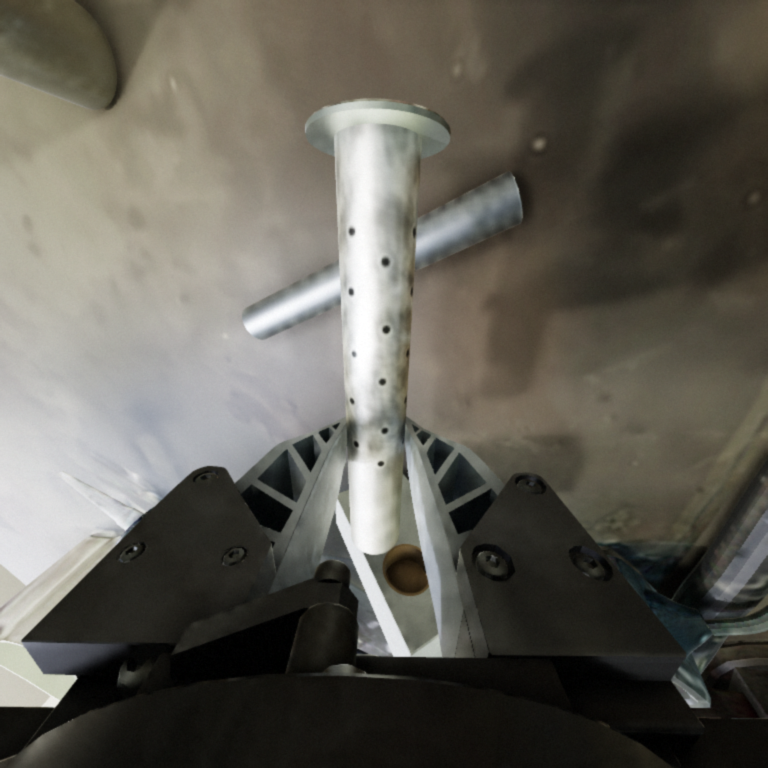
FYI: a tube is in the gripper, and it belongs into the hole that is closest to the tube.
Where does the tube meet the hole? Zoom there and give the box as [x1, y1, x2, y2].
[300, 380, 570, 650]
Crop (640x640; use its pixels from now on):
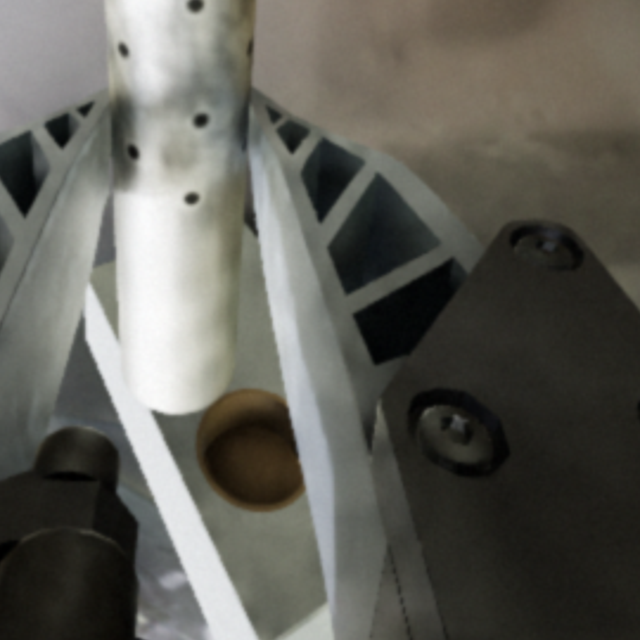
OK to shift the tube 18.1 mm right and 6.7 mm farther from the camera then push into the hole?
Yes. It's already straight, so go ahead.
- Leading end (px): (178, 360)
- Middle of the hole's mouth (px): (255, 445)
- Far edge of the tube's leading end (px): (185, 313)
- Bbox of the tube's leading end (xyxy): [121, 313, 235, 414]
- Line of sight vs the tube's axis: 38 deg
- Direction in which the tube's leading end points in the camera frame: [-0.02, 0.91, 0.41]
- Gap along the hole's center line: 35.2 mm
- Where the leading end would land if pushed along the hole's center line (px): (174, 464)
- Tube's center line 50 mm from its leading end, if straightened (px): (185, 163)
